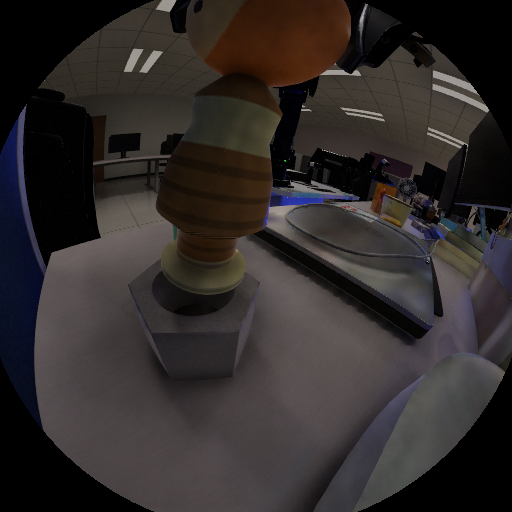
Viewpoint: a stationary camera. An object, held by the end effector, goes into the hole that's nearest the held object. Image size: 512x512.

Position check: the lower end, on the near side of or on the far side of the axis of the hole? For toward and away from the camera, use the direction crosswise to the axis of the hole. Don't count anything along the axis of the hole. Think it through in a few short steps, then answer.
Lower end at [203, 263], hole at [193, 283]
Gap along the axis ≈ 12.3 mm
Pushed straight in, it lands at [203, 289]
Its miss has a component of 6.4 px to the near side
Scale that way ≈ 1.62 px/mm
Offset = 6.4 / 1.62 = 4.0 mm
So: near side

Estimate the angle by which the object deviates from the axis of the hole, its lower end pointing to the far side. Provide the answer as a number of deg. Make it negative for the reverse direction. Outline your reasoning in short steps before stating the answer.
Lower end at [203, 263]
50 mm back along its center line: [236, 111]
If it were straight, that would be at [215, 110]
The difference has a component of 2.9 px to the near side
At about 0.82 px/mm, that's 2.9 / 0.82 = 3.5 mm
Its top leans asin(3.5 / 50) = 4° that way, so its lower end points to the far side
So: 4

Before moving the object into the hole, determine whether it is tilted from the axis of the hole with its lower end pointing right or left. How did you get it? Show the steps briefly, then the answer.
Lower end at [203, 263]
50 mm back along its center line: [236, 111]
If it were straight, that would be at [215, 110]
The difference has a component of 19.1 px right
At about 3.68 px/mm, that's 19.1 / 3.68 = 5.2 mm
Its top leans asin(5.2 / 50) = 6° that way, so its lower end points left
So: left
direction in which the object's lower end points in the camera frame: [-0.27, 0.81, 0.52]
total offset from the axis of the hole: 5.6 mm
